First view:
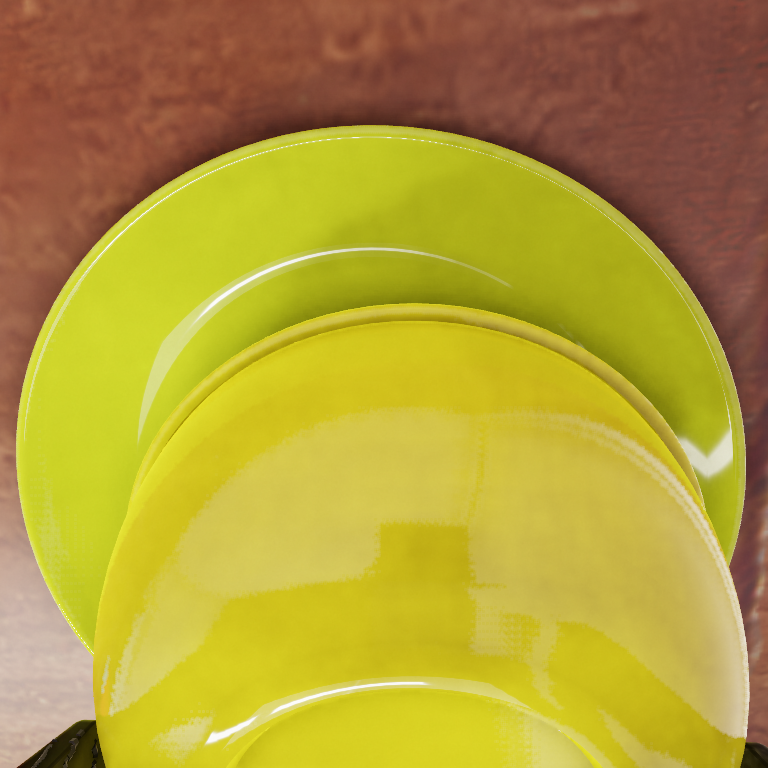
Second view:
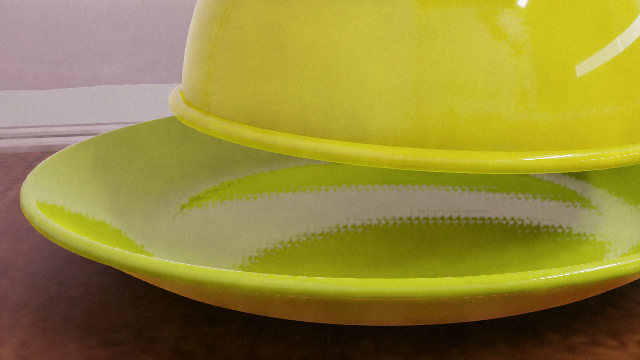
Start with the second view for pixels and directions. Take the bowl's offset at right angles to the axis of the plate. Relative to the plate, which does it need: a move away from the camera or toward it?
toward
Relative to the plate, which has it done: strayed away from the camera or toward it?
away
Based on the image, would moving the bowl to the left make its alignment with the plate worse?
No
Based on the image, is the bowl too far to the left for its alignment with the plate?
No
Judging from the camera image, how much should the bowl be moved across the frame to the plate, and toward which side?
9.0 mm toward the left
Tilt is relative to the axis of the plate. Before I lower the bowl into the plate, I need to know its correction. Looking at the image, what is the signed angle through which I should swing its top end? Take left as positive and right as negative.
4°
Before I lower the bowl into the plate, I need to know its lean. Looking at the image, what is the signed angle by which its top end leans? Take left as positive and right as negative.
-4°
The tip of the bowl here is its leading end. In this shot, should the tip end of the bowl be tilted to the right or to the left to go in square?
It should be tilted to the right.
